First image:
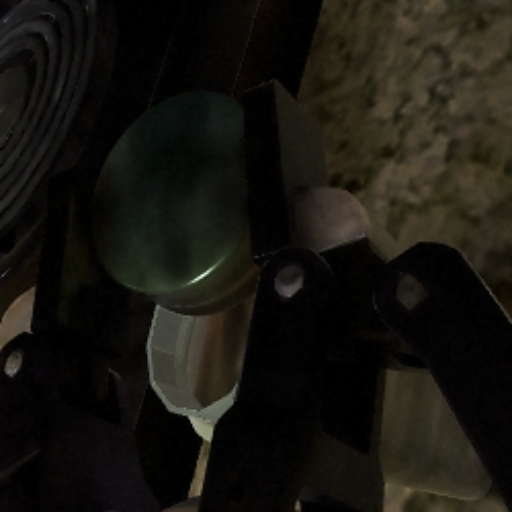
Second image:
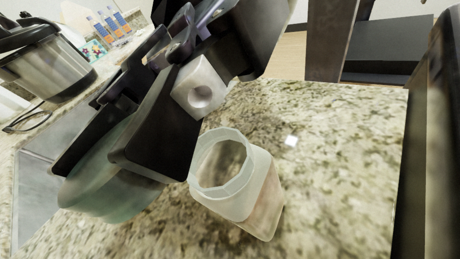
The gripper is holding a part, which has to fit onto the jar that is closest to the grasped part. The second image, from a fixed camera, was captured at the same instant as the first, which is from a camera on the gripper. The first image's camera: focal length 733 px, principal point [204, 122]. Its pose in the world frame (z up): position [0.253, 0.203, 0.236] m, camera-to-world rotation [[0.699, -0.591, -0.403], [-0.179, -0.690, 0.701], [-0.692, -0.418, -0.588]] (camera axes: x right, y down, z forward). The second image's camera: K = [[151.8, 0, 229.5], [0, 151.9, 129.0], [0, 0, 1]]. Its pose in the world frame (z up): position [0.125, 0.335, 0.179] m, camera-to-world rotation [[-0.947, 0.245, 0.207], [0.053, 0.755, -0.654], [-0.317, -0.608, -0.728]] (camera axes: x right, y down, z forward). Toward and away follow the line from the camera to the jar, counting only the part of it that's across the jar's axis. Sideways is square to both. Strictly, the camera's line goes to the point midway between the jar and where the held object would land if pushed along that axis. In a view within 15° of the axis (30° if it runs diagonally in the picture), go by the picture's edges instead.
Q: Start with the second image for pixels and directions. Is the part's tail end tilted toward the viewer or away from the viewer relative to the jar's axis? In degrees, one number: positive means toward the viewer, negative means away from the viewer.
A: -12
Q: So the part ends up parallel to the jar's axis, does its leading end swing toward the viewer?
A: no
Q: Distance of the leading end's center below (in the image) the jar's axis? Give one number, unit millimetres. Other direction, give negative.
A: +24.5
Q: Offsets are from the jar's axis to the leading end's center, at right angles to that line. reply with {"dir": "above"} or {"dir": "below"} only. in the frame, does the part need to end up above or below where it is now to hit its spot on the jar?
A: {"dir": "above"}
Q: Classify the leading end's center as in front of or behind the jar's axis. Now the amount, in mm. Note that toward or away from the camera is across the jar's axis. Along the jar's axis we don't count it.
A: behind, 10.3 mm
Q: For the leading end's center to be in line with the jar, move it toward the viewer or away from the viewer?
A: toward
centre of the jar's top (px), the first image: [201, 330]
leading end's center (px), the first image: [211, 213]
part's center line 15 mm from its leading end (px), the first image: [171, 188]
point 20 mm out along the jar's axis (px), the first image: [139, 307]
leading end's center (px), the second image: [146, 165]
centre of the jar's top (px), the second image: [214, 154]
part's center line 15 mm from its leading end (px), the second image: [114, 146]
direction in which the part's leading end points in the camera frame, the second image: [0.47, 0.64, 0.60]
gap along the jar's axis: 18.9 mm
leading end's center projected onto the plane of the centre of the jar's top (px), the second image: [171, 181]
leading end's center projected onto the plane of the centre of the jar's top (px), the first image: [266, 240]
